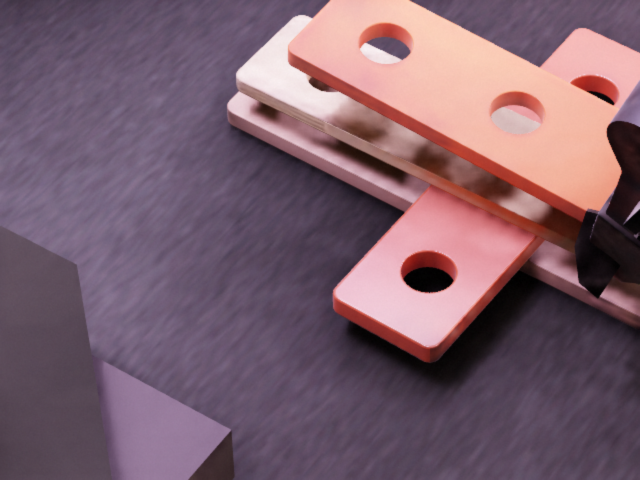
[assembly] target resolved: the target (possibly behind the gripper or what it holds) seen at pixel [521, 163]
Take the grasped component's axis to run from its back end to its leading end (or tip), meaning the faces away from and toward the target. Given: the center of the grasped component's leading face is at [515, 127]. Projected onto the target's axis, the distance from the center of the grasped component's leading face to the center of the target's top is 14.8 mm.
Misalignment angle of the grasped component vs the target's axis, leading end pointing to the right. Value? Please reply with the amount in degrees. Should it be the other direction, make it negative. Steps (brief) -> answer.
Leading end at [515, 127]
10 mm back along its center line: [519, 99]
If it were straight, that would be at [517, 96]
The difference has a component of 1.8 px to the right
At about 4.45 px/mm, that's 1.8 / 4.45 = 0.4 mm
Its back end leans asin(0.4 / 10) = 2° that way, so its leading end points to the left
=> -2

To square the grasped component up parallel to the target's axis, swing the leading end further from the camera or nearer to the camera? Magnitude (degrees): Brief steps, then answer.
If it were straight, the grasped component would be seen about 45° from end-on
It's seen about 40° from end-on
Its back end leans 45 - 40 = 5° nearer to the camera, so its leading end points further from the camera
=> Nearer, 5 degrees

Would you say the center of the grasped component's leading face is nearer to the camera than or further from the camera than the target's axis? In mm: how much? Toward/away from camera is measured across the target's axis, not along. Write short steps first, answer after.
Leading end at [515, 127], target at [521, 163]
Gap along the axis ≈ 14.8 mm
Pushed straight on, it lands at [512, 173]
Its miss has a component of 9.7 px nearer to the camera
Scale that way ≈ 3.06 px/mm
Offset = 9.7 / 3.06 = 3.2 mm
=> Nearer, 3.2 mm

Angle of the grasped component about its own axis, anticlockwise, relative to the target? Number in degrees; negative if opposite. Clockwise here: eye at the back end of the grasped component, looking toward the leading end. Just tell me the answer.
0

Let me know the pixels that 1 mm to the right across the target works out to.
4.3

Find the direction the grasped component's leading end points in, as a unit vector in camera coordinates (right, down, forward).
[-0.02, 0.60, 0.80]
